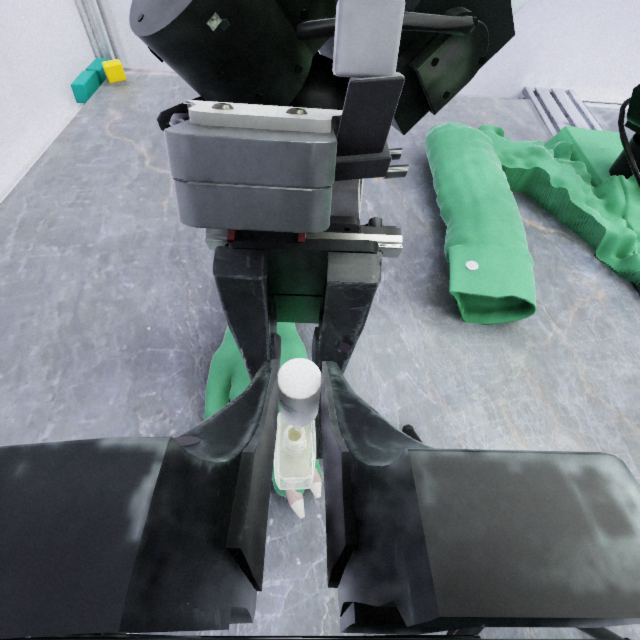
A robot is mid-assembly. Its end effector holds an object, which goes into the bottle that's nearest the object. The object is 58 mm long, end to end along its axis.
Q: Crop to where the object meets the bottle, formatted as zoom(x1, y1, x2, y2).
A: zoom(240, 370, 340, 470)
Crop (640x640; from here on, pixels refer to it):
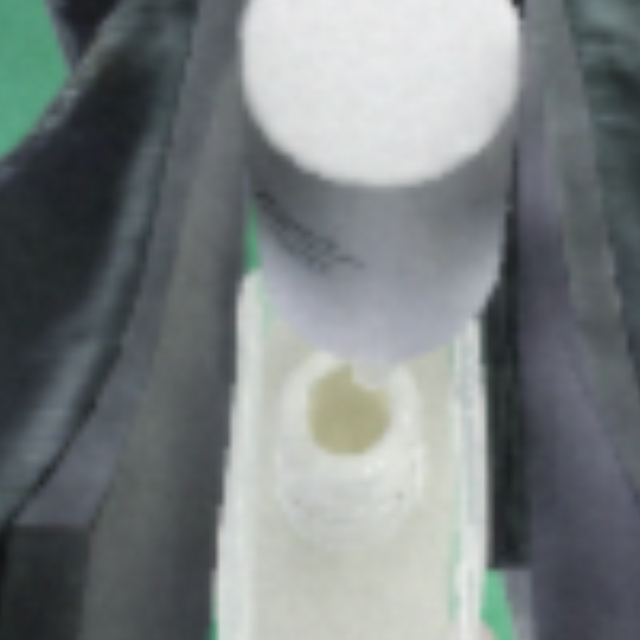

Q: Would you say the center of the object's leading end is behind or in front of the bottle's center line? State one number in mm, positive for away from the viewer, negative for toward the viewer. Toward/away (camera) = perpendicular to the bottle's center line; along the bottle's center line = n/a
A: 0

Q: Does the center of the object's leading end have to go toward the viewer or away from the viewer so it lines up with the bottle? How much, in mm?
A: 0 mm

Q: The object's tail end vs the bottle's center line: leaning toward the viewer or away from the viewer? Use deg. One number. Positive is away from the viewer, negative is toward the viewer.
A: -4

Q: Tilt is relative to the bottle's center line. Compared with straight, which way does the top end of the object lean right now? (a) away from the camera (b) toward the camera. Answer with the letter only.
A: b

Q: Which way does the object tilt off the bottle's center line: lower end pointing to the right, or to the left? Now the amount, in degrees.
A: 0°

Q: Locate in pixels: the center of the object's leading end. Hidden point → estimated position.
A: (379, 370)

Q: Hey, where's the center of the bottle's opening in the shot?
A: (348, 409)

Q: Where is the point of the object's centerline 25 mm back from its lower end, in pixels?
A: (380, 255)

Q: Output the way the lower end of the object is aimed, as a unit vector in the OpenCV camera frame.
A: [-0.05, 0.53, 0.85]

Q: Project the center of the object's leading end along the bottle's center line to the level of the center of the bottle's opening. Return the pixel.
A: (379, 408)
